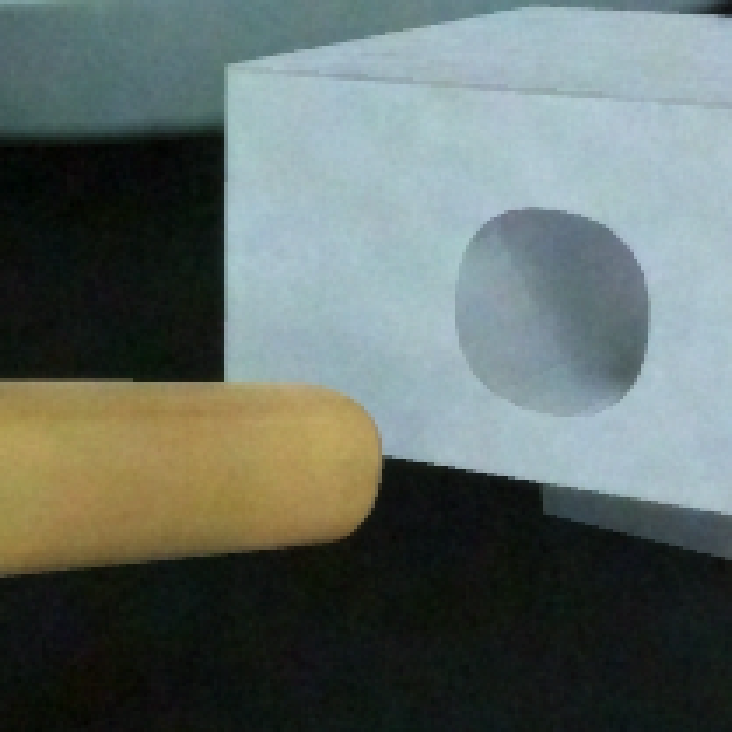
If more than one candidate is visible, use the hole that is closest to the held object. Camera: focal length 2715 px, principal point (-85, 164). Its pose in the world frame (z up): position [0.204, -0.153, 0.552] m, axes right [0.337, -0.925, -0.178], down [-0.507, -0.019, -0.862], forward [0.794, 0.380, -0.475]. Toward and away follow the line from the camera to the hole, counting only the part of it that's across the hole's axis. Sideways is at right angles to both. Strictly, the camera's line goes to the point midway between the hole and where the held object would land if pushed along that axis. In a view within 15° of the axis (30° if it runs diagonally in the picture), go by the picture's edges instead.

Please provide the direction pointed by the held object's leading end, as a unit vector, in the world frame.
[0.79, -0.32, -0.52]

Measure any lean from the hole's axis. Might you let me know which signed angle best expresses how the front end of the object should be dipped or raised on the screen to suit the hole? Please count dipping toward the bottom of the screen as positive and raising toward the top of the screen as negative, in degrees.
-11°

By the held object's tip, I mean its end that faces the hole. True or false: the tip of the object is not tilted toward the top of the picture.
True

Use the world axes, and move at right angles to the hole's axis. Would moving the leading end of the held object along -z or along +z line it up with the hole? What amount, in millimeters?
+z, 2 mm

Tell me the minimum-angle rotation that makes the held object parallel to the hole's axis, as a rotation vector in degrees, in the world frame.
[-2, -10, 4]
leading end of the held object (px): (325, 461)
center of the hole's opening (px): (550, 312)
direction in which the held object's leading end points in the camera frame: [0.65, 0.06, 0.75]
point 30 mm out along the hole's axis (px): (233, 436)
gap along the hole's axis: 23 mm
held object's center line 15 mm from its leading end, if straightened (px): (133, 543)
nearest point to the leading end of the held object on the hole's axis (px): (315, 404)
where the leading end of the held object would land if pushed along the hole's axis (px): (559, 362)
